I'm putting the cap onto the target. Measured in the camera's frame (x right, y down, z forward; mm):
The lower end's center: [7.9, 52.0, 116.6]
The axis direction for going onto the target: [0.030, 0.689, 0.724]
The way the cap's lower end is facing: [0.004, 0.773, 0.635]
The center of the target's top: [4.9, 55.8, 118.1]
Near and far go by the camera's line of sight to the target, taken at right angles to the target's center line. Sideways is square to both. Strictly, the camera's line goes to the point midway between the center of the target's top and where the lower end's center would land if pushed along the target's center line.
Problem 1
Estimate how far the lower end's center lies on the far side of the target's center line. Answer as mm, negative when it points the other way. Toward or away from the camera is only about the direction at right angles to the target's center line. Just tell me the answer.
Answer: 2

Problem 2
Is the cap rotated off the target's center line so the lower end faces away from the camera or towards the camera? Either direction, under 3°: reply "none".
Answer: towards

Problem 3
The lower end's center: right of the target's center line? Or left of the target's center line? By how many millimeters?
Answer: right, 3 mm

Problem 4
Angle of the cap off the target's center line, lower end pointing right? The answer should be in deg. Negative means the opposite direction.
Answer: -1
